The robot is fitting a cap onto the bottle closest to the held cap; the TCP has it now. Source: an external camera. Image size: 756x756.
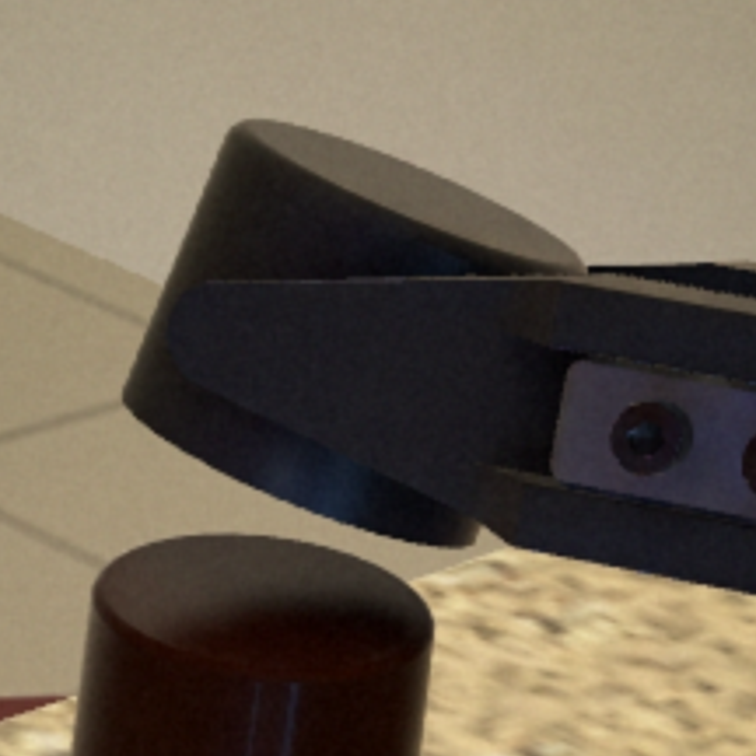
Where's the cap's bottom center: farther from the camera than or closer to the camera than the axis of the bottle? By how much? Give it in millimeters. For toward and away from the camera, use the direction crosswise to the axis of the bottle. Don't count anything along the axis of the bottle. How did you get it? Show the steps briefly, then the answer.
Bottom at x=299, y=465, bottle at x=264, y=599
Gap along the axis ≈ 10.4 mm
Pushed straight on, it lands at x=285, y=583
Its miss has a component of 18.7 px farther from the camera
Scale that way ≈ 4.97 px/mm
Offset = 18.7 / 4.97 = 3.8 mm
=> Farther, 3.8 mm

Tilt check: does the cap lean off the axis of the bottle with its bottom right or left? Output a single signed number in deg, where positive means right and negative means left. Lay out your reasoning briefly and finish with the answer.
Bottom at x=299, y=465
20 mm back along its center line: x=394, y=237
If it were straight, that would be at x=328, y=231
The difference has a component of 66.5 px right
At about 12.64 px/mm, that's 66.5 / 12.64 = 5.3 mm
Its top leans asin(5.3 / 20) = 15° that way, so its bottom points left
=> -15

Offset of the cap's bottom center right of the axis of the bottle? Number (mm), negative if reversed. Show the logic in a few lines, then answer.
Bottom at x=299, y=465, bottle at x=264, y=599
Gap along the axis ≈ 10.4 mm
Pushed straight on, it lands at x=285, y=583
Its miss has a component of 18.7 px right
Scale that way ≈ 12.34 px/mm
Offset = 18.7 / 12.34 = 1.5 mm
=> 1.5

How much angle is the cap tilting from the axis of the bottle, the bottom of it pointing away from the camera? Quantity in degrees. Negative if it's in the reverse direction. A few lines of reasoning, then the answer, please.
If it were straight, the cap would be seen about 68° from end-on
It's seen about 79° from end-on
Its top leans 79 - 68 = 11° farther from the camera, so its bottom points closer to the camera
=> -11

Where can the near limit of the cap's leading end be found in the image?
x=304, y=509

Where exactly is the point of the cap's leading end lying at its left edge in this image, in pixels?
x=121, y=393

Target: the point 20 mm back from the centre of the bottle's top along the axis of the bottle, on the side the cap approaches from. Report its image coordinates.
x=292, y=369

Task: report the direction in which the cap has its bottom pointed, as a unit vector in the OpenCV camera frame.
[-0.38, 0.89, 0.25]
